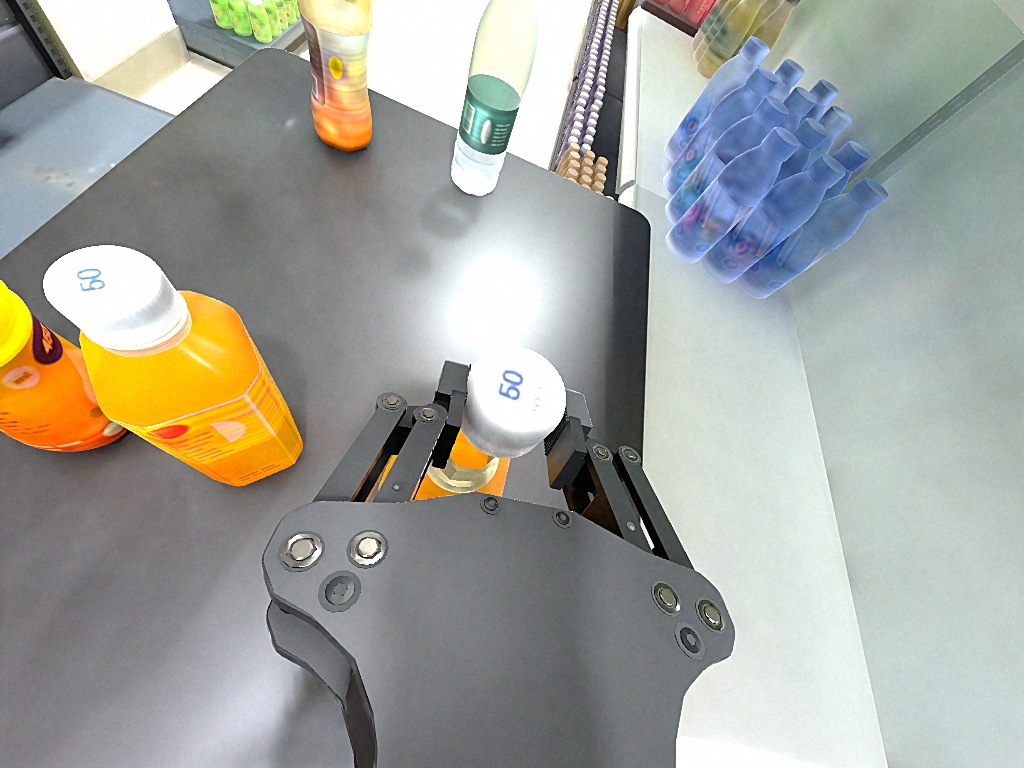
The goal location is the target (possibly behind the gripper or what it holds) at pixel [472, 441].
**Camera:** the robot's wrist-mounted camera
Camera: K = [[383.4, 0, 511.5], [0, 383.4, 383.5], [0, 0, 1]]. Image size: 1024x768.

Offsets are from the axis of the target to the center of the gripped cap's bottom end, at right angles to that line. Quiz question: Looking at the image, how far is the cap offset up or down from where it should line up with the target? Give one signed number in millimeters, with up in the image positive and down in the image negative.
+3 mm
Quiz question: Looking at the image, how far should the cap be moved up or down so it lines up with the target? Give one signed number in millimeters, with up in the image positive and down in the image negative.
-3 mm
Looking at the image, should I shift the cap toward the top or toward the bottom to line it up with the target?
Shift it toward the bottom of the image.
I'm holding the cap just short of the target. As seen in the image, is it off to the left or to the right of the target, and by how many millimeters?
To the right, 5 mm
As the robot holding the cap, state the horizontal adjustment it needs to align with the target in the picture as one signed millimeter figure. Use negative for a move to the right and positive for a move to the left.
+5 mm
